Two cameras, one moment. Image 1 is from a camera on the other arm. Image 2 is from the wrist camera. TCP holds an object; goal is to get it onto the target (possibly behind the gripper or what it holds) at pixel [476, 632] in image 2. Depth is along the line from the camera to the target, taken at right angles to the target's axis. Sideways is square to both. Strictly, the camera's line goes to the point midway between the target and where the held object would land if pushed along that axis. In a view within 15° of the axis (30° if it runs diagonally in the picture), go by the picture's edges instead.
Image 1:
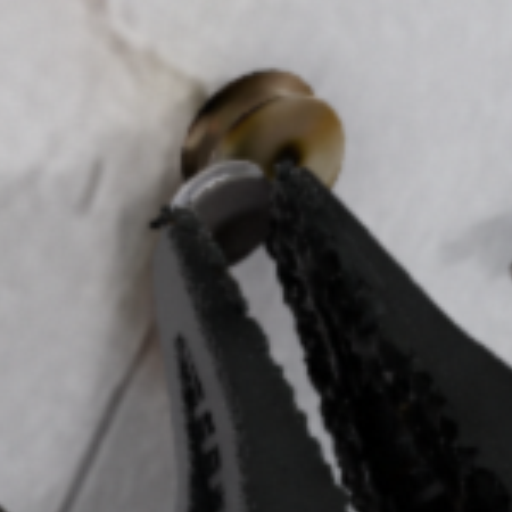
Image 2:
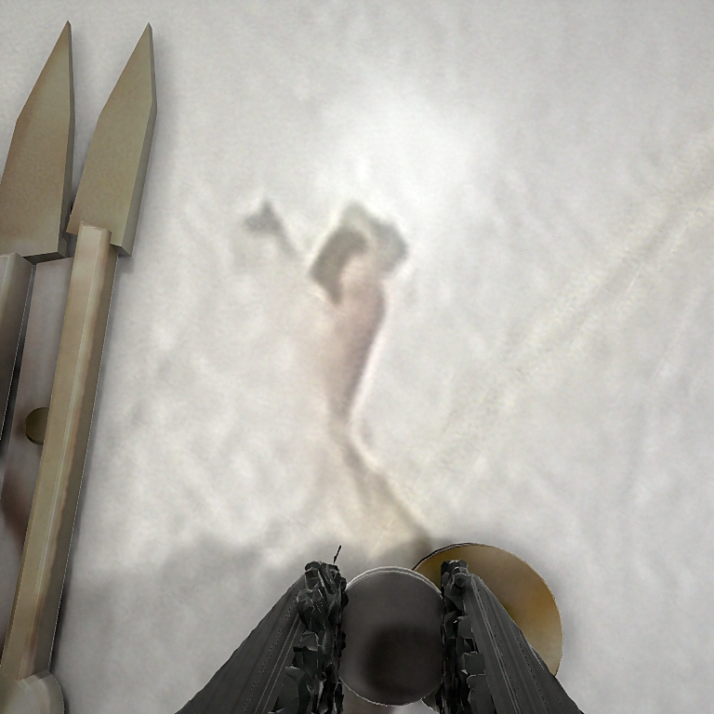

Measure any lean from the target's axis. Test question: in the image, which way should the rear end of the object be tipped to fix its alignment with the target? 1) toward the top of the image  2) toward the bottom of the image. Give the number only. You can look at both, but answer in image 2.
1
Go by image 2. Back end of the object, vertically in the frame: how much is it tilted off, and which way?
7°, down
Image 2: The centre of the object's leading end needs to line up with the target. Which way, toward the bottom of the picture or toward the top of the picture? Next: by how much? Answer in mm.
0.5 mm down
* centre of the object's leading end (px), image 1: (214, 208)
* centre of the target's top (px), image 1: (276, 169)
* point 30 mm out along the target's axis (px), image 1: (378, 281)
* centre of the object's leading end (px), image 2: (391, 630)
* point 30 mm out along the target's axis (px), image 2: (506, 673)
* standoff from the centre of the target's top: 3.0 mm
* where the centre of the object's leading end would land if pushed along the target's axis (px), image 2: (391, 627)
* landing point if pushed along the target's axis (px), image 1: (205, 198)
